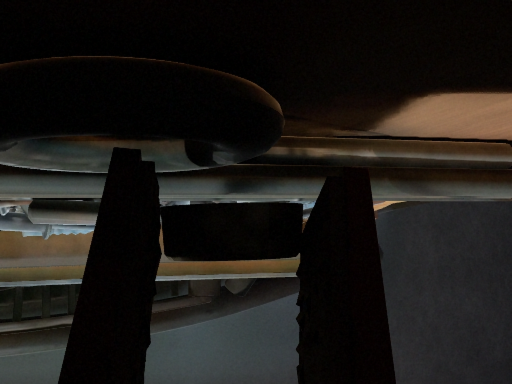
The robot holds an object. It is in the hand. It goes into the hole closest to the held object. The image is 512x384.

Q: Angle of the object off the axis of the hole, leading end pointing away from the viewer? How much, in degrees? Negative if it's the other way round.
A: -1

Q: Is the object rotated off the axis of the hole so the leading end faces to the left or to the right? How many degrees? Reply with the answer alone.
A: 0 degrees
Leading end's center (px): (232, 206)
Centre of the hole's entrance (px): (118, 156)
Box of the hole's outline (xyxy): [3, 137, 225, 169]
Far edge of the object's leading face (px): (226, 209)
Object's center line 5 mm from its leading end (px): (232, 237)
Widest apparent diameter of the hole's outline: 221 px
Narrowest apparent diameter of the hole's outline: 32 px
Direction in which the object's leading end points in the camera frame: [-0.03, -1.00, 0.07]
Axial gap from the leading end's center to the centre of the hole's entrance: 8 mm
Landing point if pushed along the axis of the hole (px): (231, 157)
